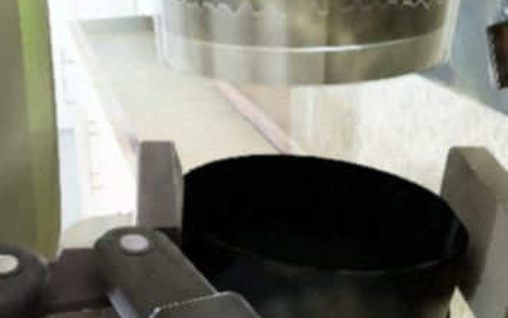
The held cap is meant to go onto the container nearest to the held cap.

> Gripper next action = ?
Tilt the held cap's tail end 7° to the right, pivoting on its leading end. Shift the held cap 3 mm to the left and 2 mm toward the viewer. Then slide it straight on.
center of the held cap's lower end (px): [315, 205]
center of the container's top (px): [299, 53]
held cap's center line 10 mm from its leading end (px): [308, 253]
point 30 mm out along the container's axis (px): [296, 216]
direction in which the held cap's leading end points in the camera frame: [0.05, -0.91, -0.42]
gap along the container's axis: 29 mm
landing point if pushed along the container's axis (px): [319, 50]
